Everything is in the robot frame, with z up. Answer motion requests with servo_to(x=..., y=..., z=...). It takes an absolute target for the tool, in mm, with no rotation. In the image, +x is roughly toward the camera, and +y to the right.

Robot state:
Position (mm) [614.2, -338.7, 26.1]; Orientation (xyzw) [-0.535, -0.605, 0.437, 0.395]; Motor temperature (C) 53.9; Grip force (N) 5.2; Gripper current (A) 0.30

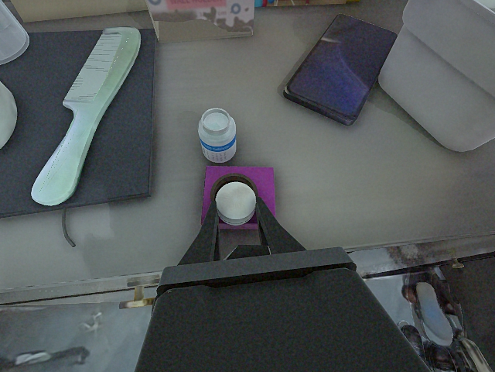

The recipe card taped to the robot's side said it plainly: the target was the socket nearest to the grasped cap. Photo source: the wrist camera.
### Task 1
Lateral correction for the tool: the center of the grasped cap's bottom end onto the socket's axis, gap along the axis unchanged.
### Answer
servo_to(x=602.9, y=-340.1, z=26.1)
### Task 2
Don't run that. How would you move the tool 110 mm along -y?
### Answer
servo_to(x=614.2, y=-448.7, z=26.1)
